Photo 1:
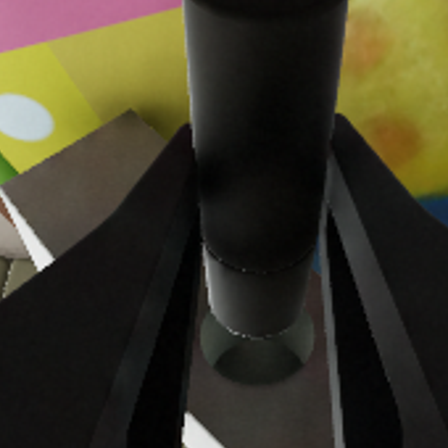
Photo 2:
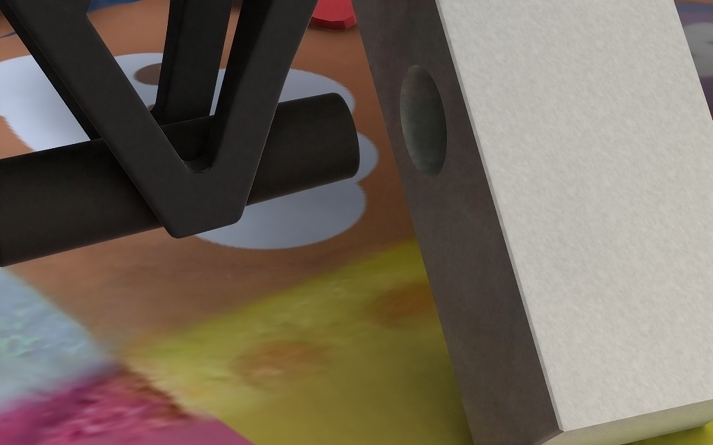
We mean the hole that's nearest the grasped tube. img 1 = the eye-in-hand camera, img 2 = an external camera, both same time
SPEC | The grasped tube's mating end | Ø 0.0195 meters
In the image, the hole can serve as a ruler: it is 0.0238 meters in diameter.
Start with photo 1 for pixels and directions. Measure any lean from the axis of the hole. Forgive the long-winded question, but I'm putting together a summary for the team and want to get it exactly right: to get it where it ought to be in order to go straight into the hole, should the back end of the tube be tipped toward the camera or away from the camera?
Toward

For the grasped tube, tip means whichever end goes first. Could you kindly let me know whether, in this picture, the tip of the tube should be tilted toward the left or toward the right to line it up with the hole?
The tip should be tilted toward the right.

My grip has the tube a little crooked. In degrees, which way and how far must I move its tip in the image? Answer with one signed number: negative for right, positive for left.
-2°
